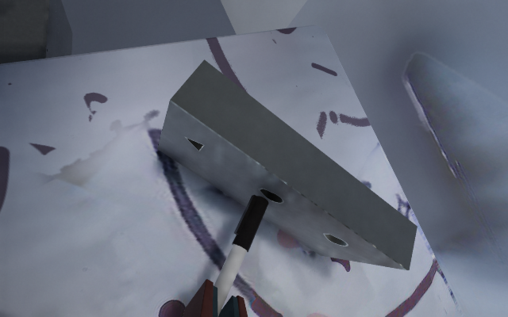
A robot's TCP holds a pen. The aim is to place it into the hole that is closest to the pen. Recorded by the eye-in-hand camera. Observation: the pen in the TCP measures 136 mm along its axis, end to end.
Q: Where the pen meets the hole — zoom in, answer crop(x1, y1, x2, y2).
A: crop(220, 160, 320, 260)
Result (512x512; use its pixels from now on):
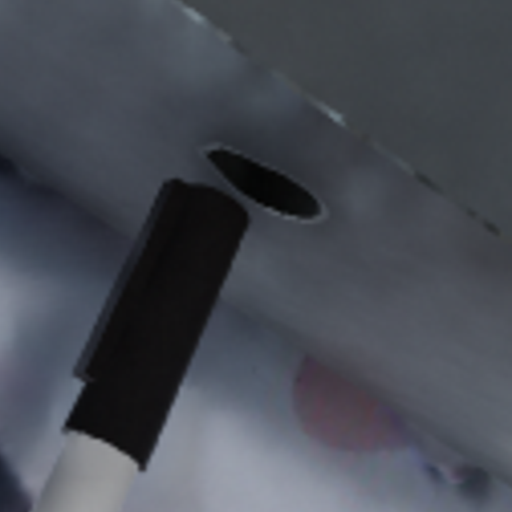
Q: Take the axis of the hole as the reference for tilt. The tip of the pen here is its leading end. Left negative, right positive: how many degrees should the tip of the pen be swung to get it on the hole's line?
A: 2°
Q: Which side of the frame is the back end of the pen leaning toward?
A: Right
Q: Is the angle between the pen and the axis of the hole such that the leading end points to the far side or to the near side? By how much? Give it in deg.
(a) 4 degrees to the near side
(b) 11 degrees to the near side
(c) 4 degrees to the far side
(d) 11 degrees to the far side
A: c
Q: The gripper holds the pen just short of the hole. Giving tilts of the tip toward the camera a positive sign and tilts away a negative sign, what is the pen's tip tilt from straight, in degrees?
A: -4°
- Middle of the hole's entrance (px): [262, 184]
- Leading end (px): [210, 197]
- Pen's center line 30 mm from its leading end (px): [111, 414]
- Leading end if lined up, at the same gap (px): [245, 220]
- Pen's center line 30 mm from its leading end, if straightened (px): [101, 412]
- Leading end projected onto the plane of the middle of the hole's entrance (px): [229, 161]
